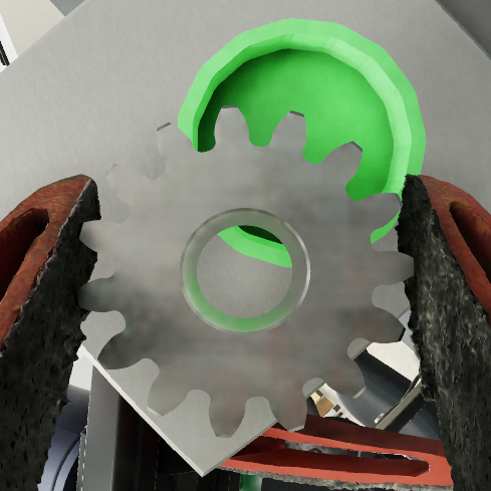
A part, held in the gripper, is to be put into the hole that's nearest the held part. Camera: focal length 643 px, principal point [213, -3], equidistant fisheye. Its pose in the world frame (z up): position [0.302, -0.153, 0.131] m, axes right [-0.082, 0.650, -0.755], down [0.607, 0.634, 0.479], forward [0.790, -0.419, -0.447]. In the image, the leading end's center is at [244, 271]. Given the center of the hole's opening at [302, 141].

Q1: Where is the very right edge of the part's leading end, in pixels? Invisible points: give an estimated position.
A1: [377, 266]
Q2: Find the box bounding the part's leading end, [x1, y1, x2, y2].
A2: [113, 144, 377, 398]
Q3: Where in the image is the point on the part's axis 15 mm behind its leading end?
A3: [244, 271]
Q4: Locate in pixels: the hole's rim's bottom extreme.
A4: [304, 252]
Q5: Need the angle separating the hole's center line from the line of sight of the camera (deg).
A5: 7 deg
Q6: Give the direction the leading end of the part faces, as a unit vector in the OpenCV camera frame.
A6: [0.05, 0.41, 0.91]
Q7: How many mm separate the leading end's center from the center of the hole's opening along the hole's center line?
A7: Unclear when looking along the axis: about 19 to 32 mm. A side view would help.
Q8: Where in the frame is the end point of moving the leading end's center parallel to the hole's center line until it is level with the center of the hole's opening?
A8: [243, 256]
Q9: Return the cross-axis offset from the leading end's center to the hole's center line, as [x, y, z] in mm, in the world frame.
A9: [-9.4, -8.5, -21.6]
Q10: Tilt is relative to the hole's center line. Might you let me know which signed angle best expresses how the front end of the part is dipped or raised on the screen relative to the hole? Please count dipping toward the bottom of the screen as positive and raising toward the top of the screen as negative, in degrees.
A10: +8°
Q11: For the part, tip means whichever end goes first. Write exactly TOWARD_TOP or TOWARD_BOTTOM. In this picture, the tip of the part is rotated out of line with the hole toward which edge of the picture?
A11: TOWARD_BOTTOM
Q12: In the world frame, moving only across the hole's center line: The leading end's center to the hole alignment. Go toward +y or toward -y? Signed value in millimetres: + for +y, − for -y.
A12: -8.5
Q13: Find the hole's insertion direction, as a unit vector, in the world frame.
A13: [0.92, -0.20, -0.32]
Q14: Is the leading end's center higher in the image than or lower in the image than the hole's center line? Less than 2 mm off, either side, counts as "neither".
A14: lower
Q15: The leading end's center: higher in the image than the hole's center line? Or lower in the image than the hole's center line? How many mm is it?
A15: lower, 22.2 mm
